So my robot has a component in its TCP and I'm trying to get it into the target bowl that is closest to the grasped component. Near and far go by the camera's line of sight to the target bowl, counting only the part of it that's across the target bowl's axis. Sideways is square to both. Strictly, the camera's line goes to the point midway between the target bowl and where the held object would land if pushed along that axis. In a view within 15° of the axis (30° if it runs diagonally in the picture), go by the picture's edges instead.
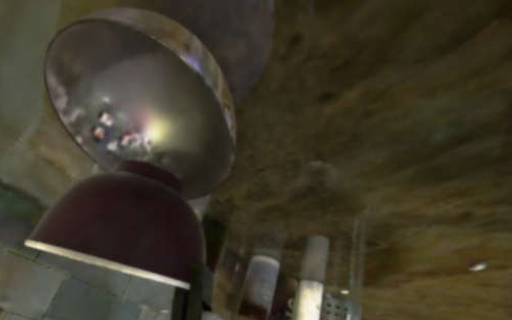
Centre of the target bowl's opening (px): (141, 141)
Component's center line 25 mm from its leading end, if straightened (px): (136, 209)
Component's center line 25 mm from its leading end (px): (140, 212)
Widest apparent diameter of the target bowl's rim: 219 px
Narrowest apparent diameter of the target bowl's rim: 132 px
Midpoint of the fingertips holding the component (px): (197, 268)
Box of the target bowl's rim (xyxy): [45, 22, 232, 198]
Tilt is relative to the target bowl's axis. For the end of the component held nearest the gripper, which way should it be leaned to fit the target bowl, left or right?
left
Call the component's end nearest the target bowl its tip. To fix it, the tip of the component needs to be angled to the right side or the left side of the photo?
It needs to be angled to the right side.
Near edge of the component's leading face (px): (160, 167)
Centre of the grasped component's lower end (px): (150, 180)
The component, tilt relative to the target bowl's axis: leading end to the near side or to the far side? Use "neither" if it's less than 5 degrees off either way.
Near side
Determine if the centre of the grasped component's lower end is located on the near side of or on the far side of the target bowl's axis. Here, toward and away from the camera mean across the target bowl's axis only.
Far side
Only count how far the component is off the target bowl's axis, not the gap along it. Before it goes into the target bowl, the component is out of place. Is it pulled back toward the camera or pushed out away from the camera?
Pushed out
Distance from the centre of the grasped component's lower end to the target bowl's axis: 25.2 mm
